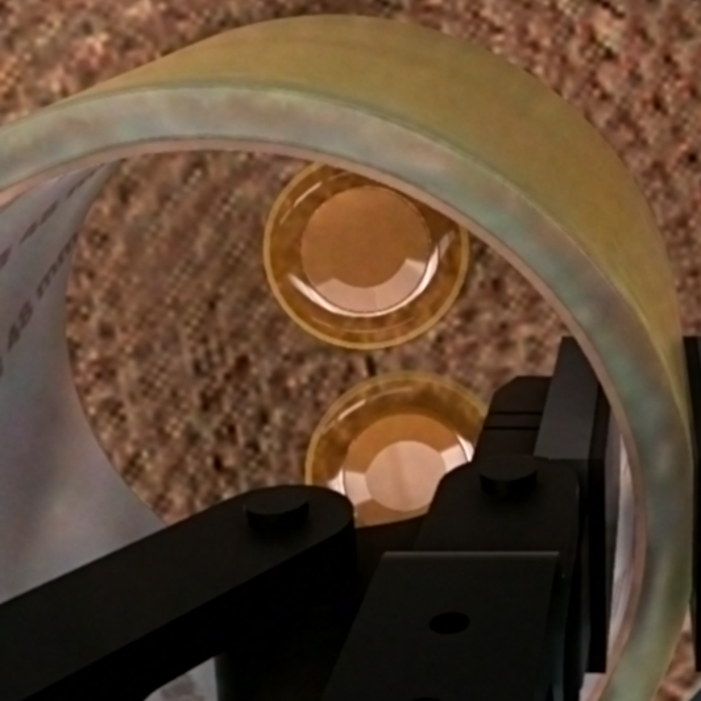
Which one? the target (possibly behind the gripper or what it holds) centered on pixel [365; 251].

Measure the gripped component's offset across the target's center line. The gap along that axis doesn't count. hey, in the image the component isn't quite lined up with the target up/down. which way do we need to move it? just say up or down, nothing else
up
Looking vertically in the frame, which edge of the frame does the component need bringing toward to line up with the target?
The top edge
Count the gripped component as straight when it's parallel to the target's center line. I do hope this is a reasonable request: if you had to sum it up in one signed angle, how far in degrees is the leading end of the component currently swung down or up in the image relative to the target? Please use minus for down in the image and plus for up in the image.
+12°
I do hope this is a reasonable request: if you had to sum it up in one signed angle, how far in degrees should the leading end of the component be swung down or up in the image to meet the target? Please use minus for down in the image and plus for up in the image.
-12°
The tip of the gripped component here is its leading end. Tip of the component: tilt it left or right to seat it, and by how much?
Left by 7°
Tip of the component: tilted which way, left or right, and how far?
7° to the right
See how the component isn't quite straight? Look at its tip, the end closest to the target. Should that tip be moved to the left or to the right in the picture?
Left
